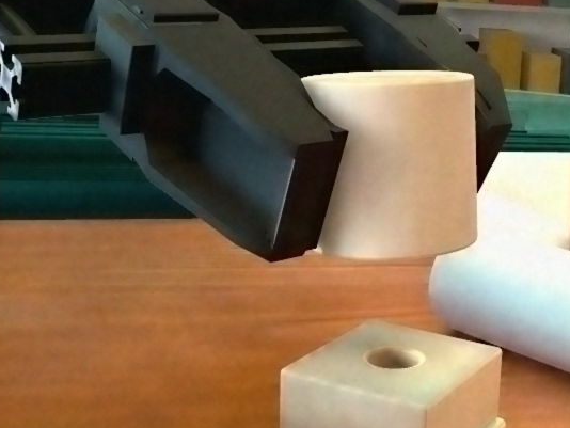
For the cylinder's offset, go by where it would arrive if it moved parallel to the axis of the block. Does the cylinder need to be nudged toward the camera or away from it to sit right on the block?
Toward it

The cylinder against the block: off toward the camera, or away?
away

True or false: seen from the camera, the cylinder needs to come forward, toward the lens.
True

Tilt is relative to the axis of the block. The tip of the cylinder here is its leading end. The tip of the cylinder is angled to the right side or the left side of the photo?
It is angled to the right side.

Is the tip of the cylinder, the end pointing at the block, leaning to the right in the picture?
Yes

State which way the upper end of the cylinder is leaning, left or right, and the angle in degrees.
Left, 4 degrees

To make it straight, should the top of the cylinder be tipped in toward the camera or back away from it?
It should be tipped 3 degrees in toward the camera.

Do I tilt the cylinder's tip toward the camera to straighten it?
No.

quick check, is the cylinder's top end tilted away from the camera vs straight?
yes

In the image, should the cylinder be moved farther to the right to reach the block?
Yes

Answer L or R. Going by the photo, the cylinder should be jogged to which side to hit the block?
R

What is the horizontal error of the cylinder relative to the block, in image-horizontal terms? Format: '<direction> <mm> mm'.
left 1 mm
